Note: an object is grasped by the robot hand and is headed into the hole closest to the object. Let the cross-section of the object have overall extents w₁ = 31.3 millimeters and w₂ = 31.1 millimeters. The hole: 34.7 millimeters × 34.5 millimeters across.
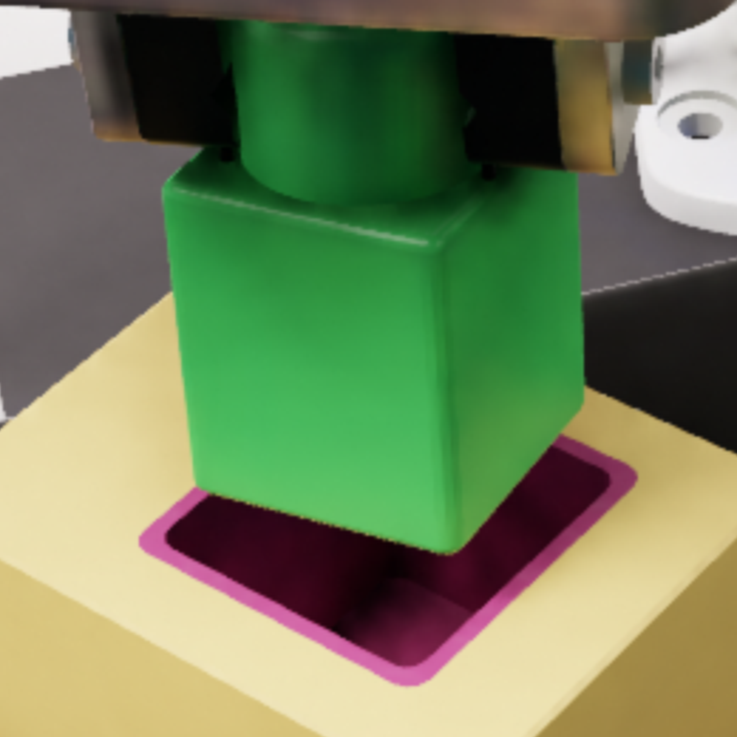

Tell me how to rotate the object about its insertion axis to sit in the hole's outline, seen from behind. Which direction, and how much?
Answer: Clockwise, 12 degrees
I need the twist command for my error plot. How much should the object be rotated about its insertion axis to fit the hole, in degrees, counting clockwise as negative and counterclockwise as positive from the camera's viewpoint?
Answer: -12°
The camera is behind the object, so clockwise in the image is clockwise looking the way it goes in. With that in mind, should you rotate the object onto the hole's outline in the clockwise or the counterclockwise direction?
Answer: Rotate it in the clockwise direction.
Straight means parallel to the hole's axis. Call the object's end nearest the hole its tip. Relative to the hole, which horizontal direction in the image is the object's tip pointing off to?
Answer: Left
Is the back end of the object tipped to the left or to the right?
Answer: right
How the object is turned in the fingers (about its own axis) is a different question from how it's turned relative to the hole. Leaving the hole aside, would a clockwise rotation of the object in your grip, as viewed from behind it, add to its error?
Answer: Yes
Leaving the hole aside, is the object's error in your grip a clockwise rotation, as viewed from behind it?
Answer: Yes
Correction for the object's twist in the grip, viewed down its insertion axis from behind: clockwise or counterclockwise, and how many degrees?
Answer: Counterclockwise 15°
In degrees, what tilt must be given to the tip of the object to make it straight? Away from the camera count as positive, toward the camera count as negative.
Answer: +8°
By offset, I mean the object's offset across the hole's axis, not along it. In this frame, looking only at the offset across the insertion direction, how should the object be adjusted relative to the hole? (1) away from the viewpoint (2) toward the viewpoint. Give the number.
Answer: 2
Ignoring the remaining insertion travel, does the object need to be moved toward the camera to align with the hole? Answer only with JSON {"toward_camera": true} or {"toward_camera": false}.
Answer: {"toward_camera": true}
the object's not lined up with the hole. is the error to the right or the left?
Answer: to the right
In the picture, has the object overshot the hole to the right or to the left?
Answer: It has overshot to the right.
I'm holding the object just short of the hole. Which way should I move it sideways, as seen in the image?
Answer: Left.
